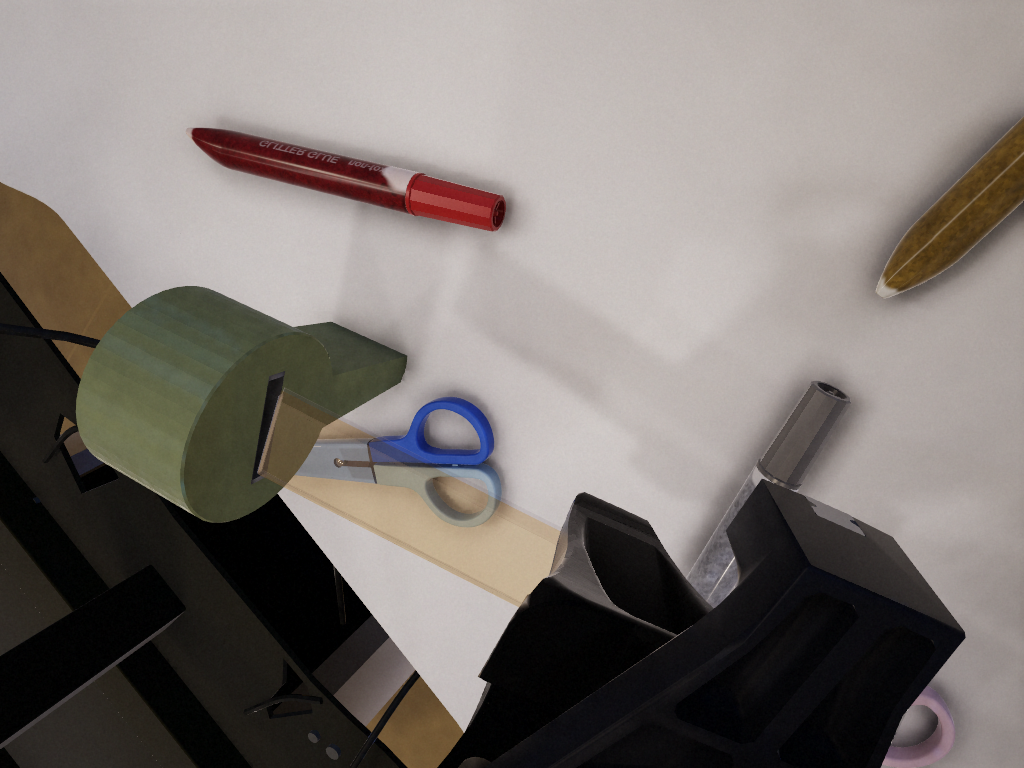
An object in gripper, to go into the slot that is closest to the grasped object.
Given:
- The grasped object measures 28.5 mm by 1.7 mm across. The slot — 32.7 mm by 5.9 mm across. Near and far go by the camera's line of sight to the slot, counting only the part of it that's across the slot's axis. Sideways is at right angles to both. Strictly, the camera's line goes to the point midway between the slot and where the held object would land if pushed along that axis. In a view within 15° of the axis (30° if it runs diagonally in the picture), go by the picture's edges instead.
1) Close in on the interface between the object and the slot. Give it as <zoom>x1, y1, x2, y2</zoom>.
<zoom>130, 190, 600, 660</zoom>
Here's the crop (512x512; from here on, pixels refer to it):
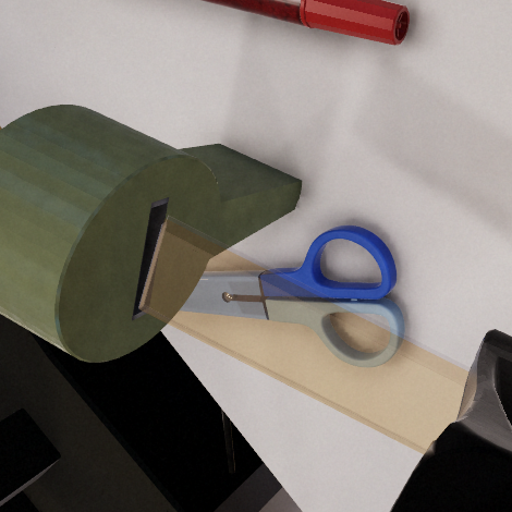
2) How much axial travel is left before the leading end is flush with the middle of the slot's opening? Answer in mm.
9.3 mm
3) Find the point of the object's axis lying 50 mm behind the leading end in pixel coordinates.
[334, 355]
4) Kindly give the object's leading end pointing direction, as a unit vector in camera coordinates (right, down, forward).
[-0.89, -0.45, 0.04]
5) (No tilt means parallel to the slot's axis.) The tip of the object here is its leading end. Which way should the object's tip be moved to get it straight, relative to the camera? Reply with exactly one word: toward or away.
away
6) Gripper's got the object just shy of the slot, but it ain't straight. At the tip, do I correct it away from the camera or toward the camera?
Away
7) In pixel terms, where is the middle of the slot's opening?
[149, 260]
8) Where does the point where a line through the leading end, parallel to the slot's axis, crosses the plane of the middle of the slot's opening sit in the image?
[122, 247]
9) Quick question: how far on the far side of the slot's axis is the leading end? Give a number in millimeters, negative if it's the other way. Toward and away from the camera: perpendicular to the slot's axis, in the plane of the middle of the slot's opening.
-13.4
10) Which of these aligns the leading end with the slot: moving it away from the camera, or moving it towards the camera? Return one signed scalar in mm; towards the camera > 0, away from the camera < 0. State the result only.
-13.4
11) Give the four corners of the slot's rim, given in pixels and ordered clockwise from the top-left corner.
[151, 208], [167, 202], [148, 308], [133, 315]
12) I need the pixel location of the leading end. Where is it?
[152, 263]
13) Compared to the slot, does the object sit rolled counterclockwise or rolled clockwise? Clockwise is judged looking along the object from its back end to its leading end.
Counterclockwise
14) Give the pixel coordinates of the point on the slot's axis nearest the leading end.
[177, 274]
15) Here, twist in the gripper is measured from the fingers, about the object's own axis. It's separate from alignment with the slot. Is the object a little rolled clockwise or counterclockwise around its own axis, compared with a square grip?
Counterclockwise
